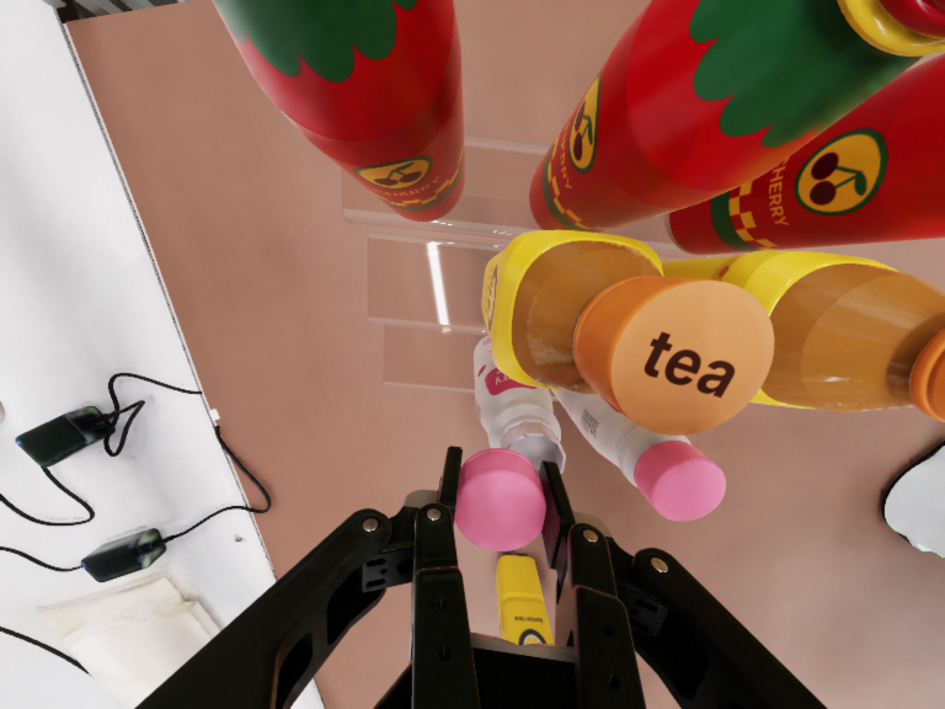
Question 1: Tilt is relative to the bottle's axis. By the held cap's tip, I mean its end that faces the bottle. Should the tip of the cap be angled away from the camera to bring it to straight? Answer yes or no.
no
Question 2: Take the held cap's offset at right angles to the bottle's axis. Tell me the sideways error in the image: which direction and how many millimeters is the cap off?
Left, 19.7 mm
